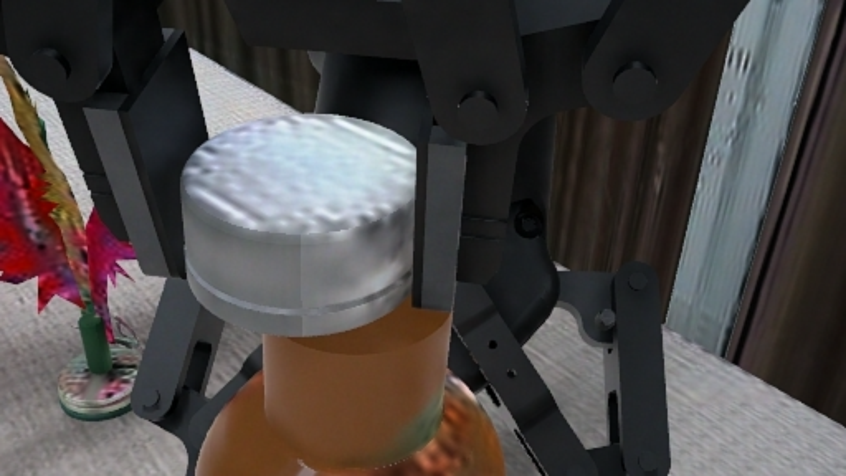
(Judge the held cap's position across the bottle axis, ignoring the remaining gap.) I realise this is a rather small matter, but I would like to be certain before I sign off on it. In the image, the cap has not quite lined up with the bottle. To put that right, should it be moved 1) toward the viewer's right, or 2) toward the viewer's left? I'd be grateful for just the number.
1
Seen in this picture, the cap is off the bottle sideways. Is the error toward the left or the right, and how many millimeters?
Toward the left, 9 mm
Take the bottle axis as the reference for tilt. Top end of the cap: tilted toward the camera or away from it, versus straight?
Toward
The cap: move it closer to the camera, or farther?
Closer
